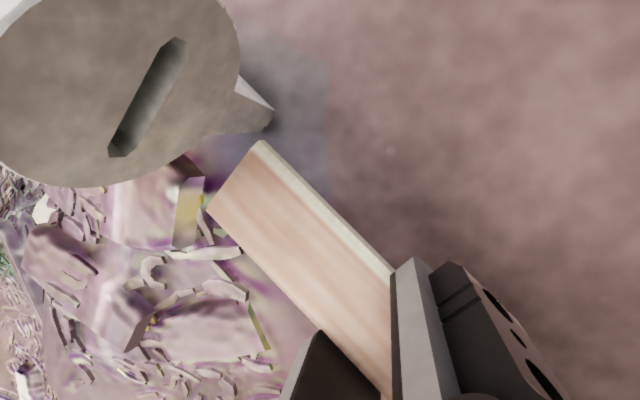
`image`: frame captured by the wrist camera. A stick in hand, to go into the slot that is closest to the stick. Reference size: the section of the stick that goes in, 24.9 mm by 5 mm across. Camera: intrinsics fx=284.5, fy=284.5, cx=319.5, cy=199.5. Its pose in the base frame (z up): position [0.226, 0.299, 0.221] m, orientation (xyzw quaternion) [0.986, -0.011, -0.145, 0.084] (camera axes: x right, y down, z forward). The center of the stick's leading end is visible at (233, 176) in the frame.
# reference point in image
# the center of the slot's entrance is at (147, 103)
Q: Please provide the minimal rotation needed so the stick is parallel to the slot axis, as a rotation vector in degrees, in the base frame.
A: [0, 0, 0]

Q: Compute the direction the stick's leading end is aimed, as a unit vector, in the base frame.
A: [-0.70, 0.72, 0.01]

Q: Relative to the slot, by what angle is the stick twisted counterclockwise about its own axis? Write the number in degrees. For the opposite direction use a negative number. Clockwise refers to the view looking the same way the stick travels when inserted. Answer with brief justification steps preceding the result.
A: Across its leading end, its midline runs from (209, 209) to (261, 140)
Matched to the slot, that would run from (208, 209) to (262, 140)
So it's rolled about 1° counterclockwise
Answer: 1

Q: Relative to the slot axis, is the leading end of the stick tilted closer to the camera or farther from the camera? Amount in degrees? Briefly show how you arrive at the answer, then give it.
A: Leading end at (233, 176)
50 mm back along its center line: (374, 321)
If it were straight, that would be at (374, 322)
The difference has a component of 0.8 px farther from the camera
At about 1.44 px/mm, that's 0.8 / 1.44 = 0.6 mm
Its rear end leans asin(0.6 / 50) = 1° that way, so its leading end points closer to the camera
Answer: 1 deg closer

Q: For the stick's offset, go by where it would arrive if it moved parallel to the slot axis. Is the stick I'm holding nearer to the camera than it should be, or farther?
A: It's farther than it should be.

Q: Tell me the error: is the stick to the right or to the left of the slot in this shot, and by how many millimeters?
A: To the right, 2.4 millimeters

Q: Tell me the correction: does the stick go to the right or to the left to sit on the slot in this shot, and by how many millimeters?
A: To the left, 2.4 millimeters

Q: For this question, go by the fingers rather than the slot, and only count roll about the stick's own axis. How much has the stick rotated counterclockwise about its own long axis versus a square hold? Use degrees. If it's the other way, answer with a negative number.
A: 1

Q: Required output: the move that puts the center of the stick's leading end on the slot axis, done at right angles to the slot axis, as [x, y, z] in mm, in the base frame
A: [6.5, 6.4, 21.4]

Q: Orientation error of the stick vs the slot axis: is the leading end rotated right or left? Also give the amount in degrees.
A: 0 deg

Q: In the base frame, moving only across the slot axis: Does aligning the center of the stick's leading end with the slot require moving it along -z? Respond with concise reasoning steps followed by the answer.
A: Move right ≈ -2.4 mm, along [0.63, 0.61, -0.48]
Move farther from the camera ≈ -23.2 mm, along [-0.34, -0.34, -0.88]
z: -2.4 × -0.48 + -23.2 × -0.88 = 21.6 mm
Answer: No

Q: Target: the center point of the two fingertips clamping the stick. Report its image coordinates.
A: (384, 348)

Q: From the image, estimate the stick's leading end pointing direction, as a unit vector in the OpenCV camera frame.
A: [-0.71, -0.71, 0.07]

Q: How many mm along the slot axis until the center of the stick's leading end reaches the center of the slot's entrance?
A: 12.1 mm

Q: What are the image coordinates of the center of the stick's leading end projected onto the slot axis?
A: (192, 150)

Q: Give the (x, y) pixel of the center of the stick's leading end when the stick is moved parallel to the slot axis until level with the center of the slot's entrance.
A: (202, 144)

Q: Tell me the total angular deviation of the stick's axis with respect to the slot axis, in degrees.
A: 1
